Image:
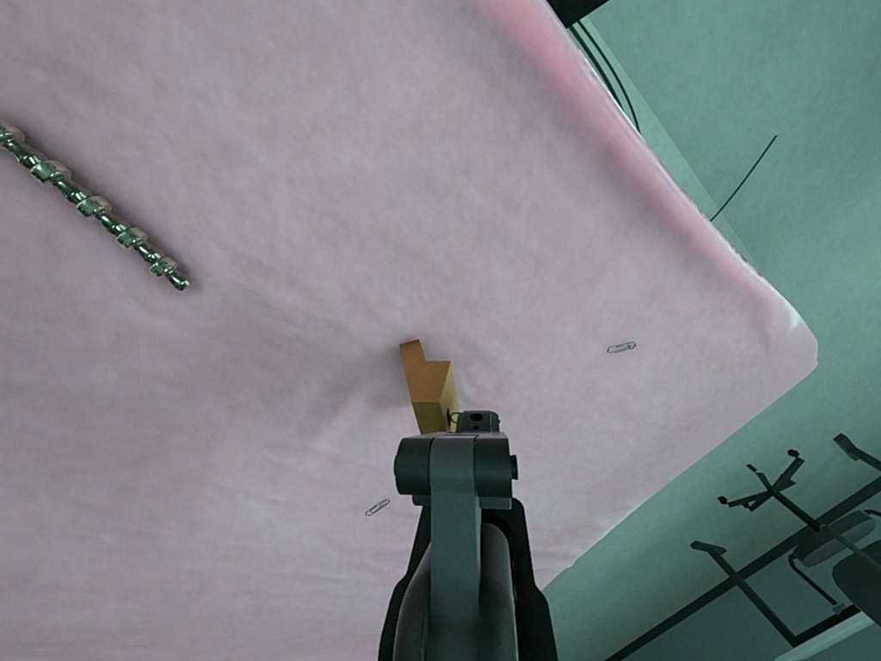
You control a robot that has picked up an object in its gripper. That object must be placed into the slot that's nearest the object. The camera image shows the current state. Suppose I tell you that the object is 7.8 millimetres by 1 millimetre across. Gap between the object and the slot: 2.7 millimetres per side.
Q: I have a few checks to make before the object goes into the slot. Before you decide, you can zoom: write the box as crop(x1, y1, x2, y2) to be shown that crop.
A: crop(400, 370, 500, 470)
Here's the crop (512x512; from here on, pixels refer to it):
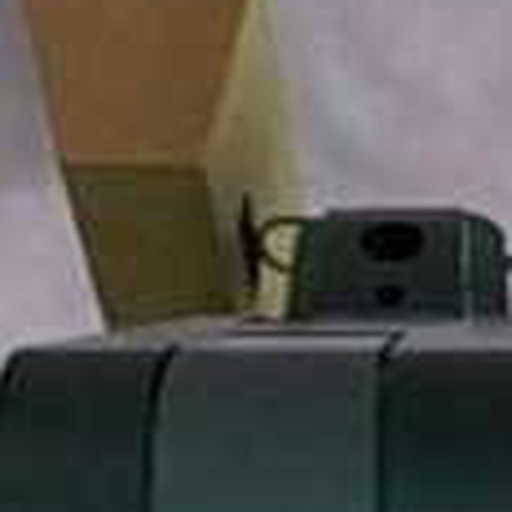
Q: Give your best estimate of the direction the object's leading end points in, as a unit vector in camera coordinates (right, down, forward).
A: [-0.97, 0.03, 0.25]
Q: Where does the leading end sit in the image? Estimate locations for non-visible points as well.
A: (256, 244)
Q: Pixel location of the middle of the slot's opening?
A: (250, 246)
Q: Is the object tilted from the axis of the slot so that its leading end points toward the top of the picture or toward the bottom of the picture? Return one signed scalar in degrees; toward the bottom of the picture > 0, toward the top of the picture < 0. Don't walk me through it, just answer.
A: -1
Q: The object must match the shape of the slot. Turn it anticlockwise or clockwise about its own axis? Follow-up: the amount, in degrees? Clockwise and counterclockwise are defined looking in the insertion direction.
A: Unclear from this view: somewhere between 3 degrees anticlockwise and 31 degrees anticlockwise. A closer look or another angle would help.
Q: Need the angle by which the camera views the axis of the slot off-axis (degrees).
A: 77
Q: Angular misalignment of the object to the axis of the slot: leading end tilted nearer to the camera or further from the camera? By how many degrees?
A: 0 degrees
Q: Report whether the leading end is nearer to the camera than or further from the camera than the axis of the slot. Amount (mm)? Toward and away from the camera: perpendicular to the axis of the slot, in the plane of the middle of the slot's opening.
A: Can't tell exactly from this view: probably between 10.0 mm nearer and 0.0 mm. I'd look again from closer, or from another side.
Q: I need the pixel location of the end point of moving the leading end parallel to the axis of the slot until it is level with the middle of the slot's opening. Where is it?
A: (246, 243)
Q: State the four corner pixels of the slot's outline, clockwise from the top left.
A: (246, 183), (263, 264), (254, 308), (236, 226)
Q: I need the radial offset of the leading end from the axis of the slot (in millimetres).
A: 2.2
